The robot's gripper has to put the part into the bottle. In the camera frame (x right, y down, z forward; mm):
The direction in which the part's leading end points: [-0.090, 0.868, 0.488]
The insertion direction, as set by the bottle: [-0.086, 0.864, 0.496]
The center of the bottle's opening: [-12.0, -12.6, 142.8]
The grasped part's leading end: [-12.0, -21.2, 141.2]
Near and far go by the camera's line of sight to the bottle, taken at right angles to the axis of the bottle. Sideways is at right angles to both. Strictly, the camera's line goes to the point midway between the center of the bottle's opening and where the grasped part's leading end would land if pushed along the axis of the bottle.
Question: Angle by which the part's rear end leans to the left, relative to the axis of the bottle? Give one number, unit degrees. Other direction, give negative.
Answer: -0.3
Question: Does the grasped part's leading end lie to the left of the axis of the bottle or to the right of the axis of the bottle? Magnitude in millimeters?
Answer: 0.5 mm left
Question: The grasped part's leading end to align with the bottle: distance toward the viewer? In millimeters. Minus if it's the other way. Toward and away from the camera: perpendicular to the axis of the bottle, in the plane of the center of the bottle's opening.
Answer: +2.9
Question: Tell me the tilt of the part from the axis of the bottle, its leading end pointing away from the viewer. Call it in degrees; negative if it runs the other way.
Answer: -0.5
